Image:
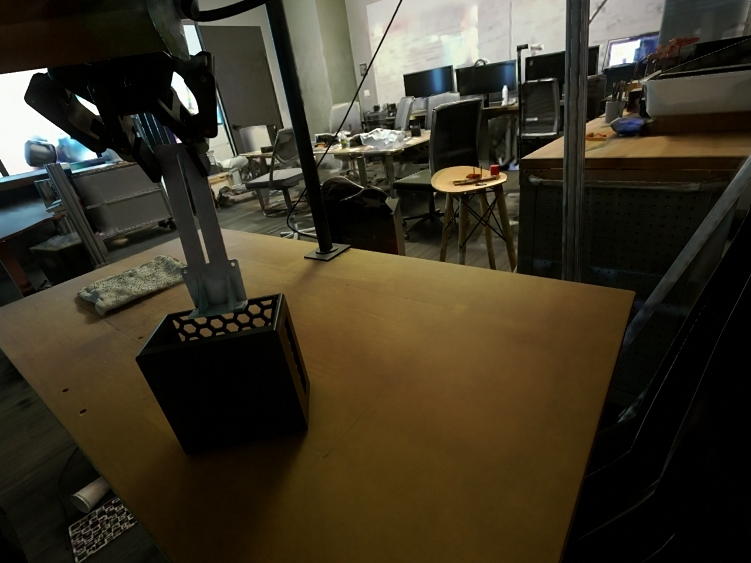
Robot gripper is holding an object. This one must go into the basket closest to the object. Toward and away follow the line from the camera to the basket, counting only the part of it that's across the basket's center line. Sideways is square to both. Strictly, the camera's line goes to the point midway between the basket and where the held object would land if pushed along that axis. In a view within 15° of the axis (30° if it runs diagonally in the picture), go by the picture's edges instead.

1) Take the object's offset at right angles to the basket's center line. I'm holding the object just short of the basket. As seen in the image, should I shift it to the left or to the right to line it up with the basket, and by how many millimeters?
To the left, 6 mm
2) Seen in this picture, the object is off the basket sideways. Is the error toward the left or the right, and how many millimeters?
Toward the right, 6 mm
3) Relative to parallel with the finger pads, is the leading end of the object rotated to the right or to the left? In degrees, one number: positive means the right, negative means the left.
-1.2
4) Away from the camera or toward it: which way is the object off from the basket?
away
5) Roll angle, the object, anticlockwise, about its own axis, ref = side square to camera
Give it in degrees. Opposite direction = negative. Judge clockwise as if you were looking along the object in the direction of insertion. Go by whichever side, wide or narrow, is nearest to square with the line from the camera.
-19.0
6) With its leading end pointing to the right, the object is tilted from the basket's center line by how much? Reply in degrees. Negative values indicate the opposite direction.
-6.0
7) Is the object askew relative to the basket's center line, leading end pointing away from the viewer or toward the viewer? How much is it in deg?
toward, 8.1 deg
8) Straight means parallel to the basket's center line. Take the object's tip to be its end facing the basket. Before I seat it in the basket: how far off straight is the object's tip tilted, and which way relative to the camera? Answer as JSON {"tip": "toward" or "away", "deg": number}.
{"tip": "toward", "deg": 8.1}
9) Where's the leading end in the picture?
(219, 310)
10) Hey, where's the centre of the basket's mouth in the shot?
(216, 319)
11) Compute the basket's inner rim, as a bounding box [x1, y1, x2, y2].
[144, 294, 279, 349]
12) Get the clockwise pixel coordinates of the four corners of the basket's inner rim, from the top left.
(167, 315), (279, 294), (272, 324), (144, 349)
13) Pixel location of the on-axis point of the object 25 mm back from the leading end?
(214, 288)
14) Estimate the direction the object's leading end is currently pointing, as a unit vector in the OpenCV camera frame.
[0.12, 0.95, 0.29]
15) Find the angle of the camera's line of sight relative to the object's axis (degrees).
73.4 deg
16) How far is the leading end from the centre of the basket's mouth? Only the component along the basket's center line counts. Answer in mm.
4 mm
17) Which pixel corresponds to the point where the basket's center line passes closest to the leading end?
(215, 316)
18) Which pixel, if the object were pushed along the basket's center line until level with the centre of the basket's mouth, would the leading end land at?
(221, 314)
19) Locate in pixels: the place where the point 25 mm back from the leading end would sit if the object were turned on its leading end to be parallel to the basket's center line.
(212, 290)
